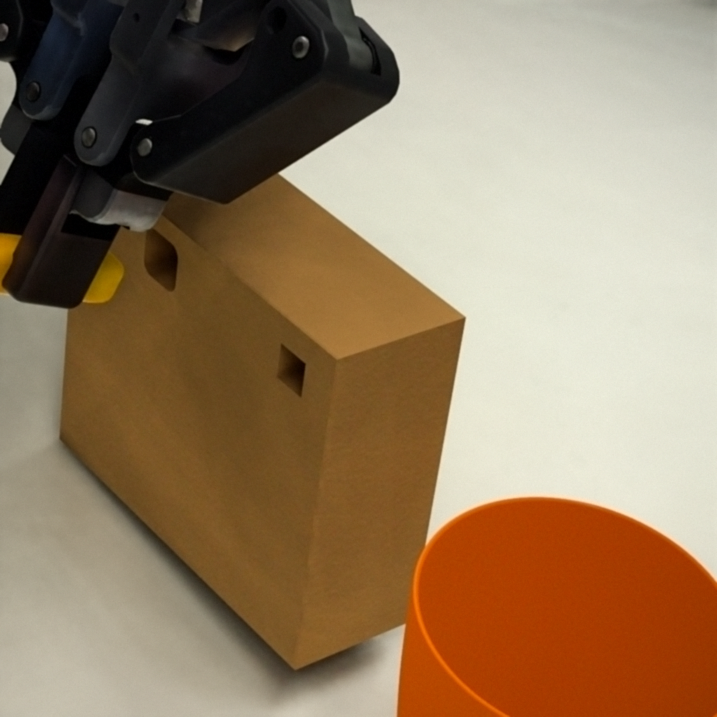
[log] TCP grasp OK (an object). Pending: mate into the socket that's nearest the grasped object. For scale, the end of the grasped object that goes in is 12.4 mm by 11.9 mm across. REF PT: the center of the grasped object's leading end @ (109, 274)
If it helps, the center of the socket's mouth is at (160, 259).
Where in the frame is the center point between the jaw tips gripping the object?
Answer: (18, 284)

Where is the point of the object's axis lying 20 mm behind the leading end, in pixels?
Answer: (47, 268)

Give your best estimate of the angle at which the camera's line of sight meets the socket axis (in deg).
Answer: 59

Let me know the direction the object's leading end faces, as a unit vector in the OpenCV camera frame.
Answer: [0.66, 0.05, 0.75]

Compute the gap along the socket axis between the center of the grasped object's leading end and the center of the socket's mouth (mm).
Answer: 15.2

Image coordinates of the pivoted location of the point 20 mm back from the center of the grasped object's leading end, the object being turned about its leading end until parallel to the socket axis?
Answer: (39, 294)

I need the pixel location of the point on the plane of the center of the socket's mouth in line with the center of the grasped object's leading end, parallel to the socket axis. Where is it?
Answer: (160, 260)

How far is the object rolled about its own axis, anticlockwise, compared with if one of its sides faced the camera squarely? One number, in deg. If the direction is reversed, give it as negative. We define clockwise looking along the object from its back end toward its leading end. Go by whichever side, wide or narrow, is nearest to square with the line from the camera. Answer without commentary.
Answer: -30

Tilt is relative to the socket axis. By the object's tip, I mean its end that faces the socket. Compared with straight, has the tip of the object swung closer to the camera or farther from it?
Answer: farther

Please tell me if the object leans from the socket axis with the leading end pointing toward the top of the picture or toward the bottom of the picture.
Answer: Down

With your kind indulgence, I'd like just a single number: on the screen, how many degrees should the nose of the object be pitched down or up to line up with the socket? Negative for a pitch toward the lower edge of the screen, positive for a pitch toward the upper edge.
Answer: +16°
